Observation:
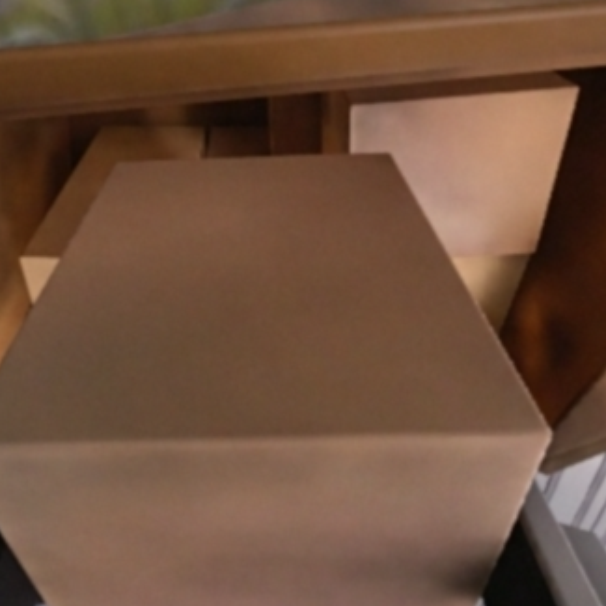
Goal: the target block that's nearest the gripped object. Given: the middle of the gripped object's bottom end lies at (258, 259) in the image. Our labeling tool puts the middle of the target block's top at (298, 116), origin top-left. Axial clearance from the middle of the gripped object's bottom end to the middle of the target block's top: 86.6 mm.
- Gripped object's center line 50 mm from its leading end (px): (267, 507)
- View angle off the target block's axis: 25 degrees
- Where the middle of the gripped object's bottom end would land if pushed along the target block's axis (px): (253, 110)

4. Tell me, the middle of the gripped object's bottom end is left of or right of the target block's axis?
Left

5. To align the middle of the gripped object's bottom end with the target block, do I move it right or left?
Right

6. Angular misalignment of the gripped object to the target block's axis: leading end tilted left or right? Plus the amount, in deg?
0 degrees

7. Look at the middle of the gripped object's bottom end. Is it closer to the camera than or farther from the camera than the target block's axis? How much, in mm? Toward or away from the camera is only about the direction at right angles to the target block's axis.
Closer, 5.5 mm

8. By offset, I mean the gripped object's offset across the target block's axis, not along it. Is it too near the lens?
Yes
